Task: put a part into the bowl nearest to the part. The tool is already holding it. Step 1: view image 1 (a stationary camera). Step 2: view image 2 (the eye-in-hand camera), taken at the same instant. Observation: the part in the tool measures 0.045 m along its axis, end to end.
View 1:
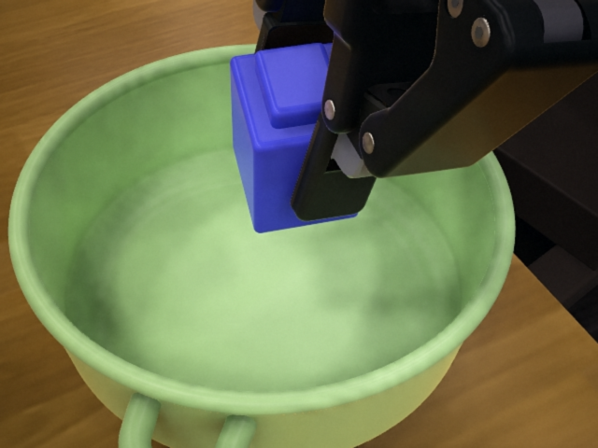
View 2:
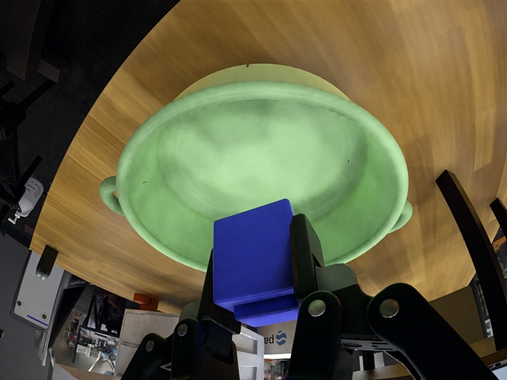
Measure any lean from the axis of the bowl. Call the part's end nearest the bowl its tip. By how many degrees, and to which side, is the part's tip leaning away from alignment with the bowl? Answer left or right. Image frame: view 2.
7 degrees, left
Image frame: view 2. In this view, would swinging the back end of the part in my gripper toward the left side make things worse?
No
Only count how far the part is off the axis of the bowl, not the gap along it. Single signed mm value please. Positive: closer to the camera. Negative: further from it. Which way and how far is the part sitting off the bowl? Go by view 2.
9.4
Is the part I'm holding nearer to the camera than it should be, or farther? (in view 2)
It's nearer than it should be.
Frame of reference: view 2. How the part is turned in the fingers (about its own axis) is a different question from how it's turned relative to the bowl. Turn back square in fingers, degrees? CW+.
-9°
